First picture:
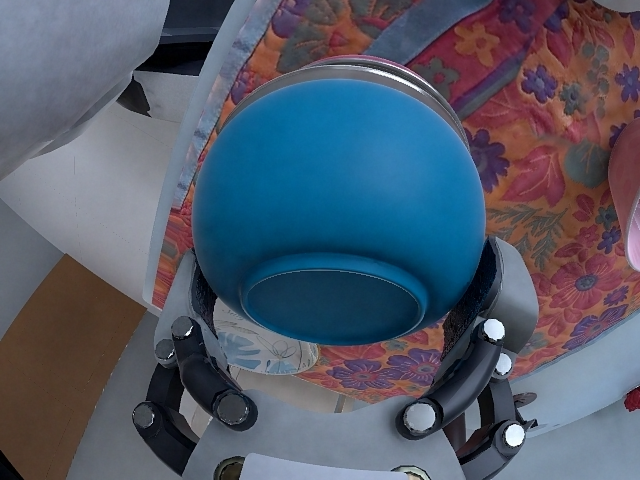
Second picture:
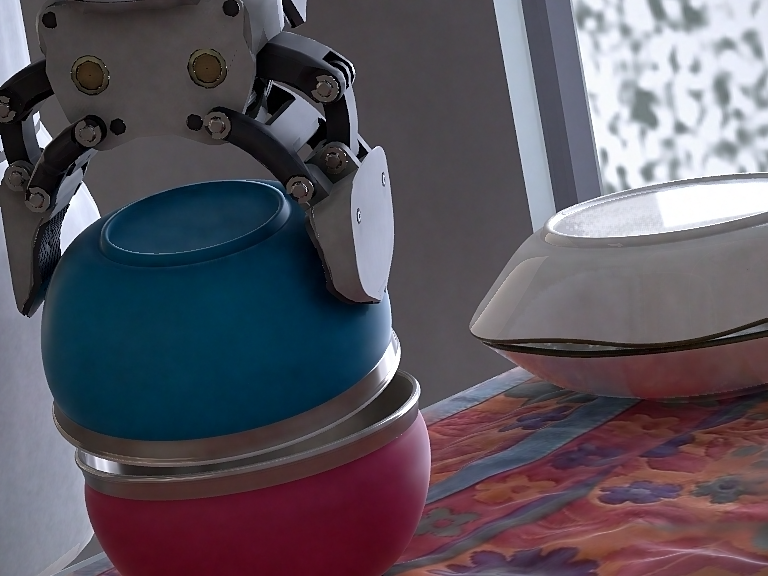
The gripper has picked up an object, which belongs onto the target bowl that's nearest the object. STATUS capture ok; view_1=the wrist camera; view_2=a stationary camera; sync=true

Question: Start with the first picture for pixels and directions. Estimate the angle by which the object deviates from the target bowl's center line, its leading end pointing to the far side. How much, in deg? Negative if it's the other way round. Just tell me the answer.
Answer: -10.5
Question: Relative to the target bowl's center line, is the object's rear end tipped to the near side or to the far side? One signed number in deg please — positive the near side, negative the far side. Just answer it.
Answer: -10.5
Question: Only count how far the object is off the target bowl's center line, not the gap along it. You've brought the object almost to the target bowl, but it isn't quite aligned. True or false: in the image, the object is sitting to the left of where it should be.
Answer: True
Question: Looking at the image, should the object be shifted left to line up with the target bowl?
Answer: No
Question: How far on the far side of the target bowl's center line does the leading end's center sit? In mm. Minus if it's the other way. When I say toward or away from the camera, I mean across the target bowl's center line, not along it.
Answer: 0
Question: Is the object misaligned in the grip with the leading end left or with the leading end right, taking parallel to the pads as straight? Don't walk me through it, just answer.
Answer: right
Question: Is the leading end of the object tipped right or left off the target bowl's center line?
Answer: left
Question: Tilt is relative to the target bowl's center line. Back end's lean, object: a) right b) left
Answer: a
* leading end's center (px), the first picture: (340, 192)
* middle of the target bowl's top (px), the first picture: (352, 181)
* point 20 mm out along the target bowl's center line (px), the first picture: (349, 202)
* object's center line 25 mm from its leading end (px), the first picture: (337, 234)
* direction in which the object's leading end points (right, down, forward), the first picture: [0.09, -0.78, 0.62]
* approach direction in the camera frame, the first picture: [0.16, -0.64, 0.75]
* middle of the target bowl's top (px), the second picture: (247, 415)
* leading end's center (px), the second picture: (227, 378)
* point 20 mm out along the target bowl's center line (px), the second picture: (235, 361)
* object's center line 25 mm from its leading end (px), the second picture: (213, 314)
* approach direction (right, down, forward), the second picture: [0.18, 0.96, 0.22]
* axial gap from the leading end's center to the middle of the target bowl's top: 14 mm
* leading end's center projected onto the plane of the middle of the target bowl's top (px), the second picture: (234, 416)
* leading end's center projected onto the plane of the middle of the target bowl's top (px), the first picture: (343, 178)
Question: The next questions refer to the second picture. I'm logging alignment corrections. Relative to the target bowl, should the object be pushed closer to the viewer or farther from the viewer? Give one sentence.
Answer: It should be pushed closer to the viewer.
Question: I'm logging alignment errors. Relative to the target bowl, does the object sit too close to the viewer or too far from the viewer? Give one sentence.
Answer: It sits too far from the viewer.
